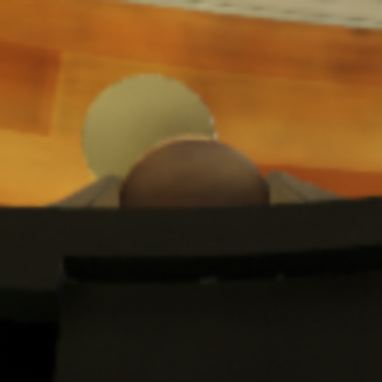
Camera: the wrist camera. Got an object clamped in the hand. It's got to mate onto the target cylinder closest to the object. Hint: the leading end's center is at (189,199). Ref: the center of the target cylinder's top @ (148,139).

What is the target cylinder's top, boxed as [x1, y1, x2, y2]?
[81, 73, 216, 205]
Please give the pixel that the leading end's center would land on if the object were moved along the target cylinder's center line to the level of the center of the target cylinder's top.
(189,199)
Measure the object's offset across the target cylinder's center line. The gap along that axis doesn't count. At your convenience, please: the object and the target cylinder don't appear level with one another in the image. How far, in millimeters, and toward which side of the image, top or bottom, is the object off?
Toward the bottom, 13.5 mm
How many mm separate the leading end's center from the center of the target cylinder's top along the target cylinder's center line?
Can't tell exactly from nearly end-on: roughly 0 to 6 mm. A look from the side would help.
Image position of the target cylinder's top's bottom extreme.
(148,205)
